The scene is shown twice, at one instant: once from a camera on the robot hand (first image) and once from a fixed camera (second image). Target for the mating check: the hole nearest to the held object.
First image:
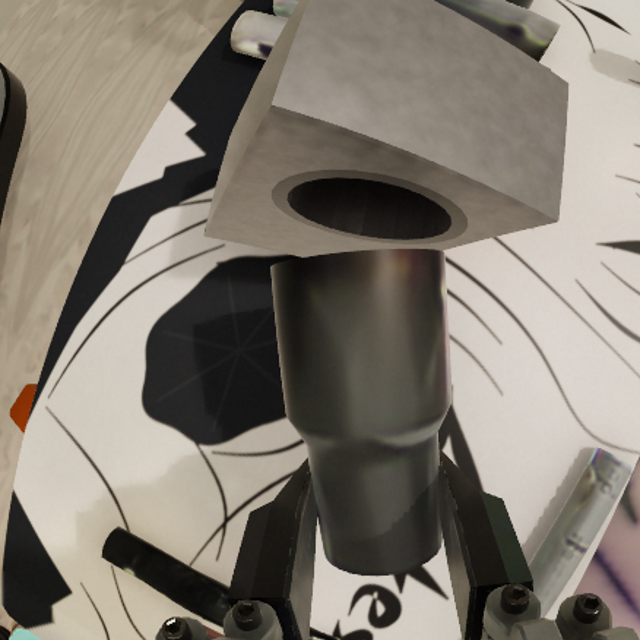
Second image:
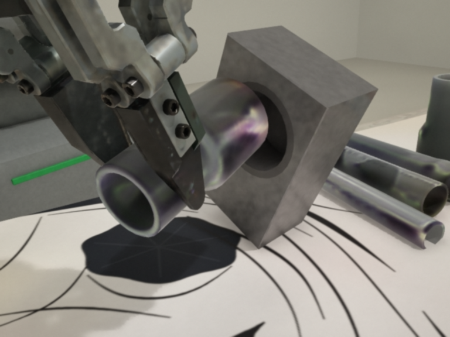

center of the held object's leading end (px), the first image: x=357, y=258
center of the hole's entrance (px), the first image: x=368, y=212
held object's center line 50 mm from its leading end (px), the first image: x=373, y=451
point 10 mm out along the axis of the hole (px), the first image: x=362, y=245
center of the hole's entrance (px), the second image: x=254, y=131
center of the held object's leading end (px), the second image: x=231, y=116
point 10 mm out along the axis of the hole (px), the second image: x=242, y=136
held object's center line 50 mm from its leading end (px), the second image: x=171, y=165
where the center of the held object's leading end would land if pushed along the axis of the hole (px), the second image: x=254, y=109
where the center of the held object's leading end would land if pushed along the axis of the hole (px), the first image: x=369, y=196
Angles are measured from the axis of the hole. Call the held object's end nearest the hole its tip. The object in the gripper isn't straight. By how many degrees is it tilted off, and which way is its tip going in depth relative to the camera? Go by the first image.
9°, tip toward the camera
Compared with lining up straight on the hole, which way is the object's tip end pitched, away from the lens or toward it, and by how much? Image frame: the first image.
Toward the lens, 9°
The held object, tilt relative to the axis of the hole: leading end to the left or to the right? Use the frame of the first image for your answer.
left
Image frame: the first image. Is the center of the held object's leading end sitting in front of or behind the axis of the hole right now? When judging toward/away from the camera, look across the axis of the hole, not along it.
in front
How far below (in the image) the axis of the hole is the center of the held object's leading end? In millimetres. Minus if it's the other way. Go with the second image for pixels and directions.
-11.5
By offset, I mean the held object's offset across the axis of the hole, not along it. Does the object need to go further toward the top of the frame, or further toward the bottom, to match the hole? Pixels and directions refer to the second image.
Further toward the bottom
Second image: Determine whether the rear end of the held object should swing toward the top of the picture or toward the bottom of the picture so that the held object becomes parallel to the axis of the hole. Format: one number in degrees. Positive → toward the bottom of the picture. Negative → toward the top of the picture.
-15
